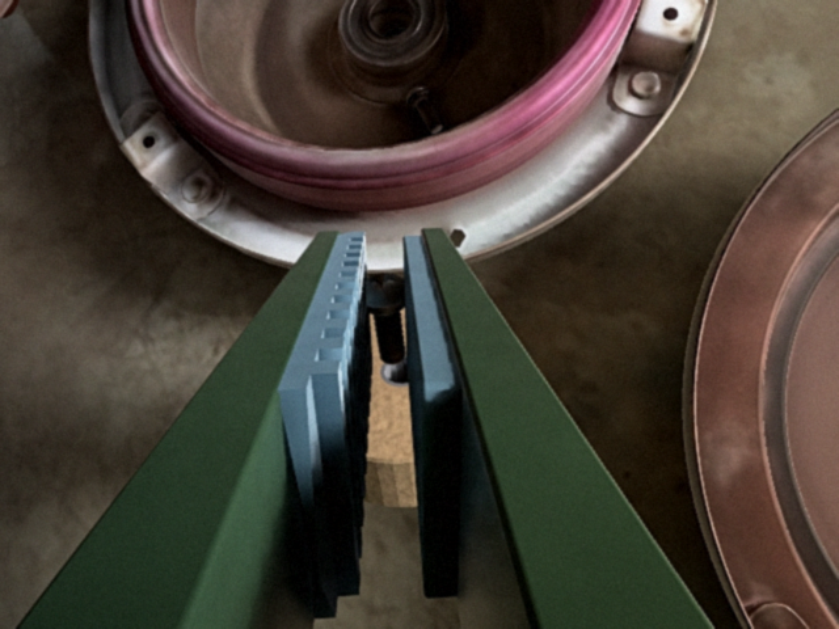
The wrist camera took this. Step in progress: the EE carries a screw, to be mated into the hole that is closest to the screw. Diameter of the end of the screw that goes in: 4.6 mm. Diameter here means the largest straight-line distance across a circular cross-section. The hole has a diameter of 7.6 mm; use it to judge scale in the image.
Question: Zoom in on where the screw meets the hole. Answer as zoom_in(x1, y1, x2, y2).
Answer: zoom_in(290, 210, 560, 480)
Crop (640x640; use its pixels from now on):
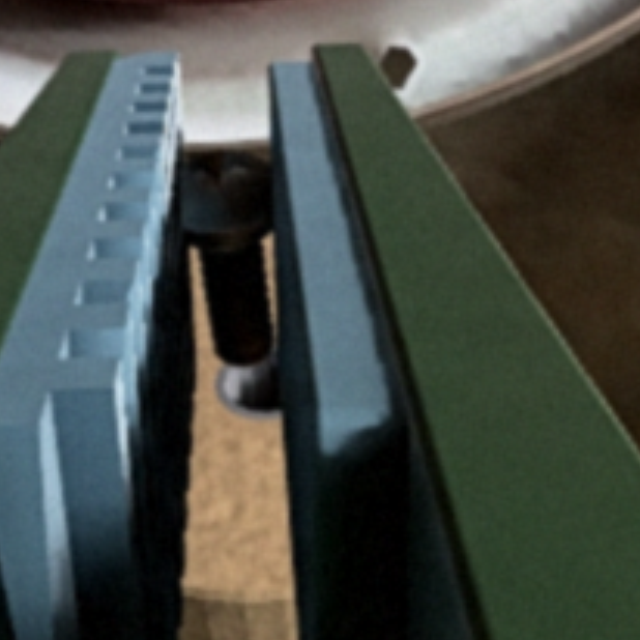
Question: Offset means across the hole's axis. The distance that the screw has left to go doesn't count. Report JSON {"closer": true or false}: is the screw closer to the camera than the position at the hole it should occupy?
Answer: {"closer": true}
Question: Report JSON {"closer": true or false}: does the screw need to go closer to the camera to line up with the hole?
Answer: {"closer": false}
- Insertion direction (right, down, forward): [0.06, 0.80, 0.60]
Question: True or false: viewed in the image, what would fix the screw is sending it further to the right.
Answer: True
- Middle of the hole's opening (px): (268,380)
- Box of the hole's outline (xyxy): [224, 350, 313, 412]
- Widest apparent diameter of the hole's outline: 90 px
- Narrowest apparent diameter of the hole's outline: 61 px
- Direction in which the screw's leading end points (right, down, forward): [0.08, 0.80, 0.60]
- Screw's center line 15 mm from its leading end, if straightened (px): (223,180)
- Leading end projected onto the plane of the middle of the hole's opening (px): (258,451)
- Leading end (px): (245,348)
